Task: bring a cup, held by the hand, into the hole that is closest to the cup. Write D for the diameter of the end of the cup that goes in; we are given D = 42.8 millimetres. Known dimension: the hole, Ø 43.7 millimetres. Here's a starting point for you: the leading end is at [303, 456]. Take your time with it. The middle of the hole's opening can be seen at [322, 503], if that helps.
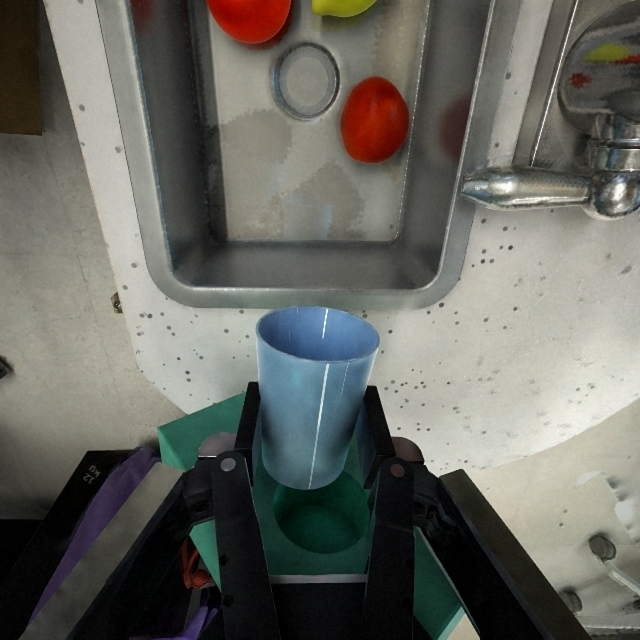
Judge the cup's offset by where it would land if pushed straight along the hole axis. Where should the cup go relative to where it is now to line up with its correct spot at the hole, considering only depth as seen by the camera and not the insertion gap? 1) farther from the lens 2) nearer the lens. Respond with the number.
2
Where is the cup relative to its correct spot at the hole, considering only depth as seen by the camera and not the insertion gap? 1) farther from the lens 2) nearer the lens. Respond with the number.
1
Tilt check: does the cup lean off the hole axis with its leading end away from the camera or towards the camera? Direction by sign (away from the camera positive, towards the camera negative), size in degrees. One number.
-4
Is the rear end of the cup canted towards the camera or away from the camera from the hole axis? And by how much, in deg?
Away, 4 degrees
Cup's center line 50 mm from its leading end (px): [314, 364]
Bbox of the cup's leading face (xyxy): [262, 428, 344, 491]
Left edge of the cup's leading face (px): [263, 450]
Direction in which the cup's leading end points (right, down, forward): [-0.11, 0.90, 0.41]
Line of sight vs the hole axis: 36 degrees
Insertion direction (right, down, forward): [-0.11, 0.87, 0.47]
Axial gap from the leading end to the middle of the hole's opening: 13.4 mm
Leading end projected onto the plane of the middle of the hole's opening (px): [301, 476]
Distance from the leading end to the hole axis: 17.0 mm
